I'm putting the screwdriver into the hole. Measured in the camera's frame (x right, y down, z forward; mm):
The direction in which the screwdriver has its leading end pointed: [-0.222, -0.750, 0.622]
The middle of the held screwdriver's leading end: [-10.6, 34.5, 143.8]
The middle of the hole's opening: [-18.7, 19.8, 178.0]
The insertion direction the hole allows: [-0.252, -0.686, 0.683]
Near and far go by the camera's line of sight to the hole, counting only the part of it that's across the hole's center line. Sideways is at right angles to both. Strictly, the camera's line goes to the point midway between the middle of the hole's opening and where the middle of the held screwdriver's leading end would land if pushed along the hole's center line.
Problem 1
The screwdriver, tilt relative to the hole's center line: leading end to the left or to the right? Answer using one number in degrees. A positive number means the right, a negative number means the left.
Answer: 2
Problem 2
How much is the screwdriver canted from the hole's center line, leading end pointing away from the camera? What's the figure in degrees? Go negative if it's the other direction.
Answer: -5
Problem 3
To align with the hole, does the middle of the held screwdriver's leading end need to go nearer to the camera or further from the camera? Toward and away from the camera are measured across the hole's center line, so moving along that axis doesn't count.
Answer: further
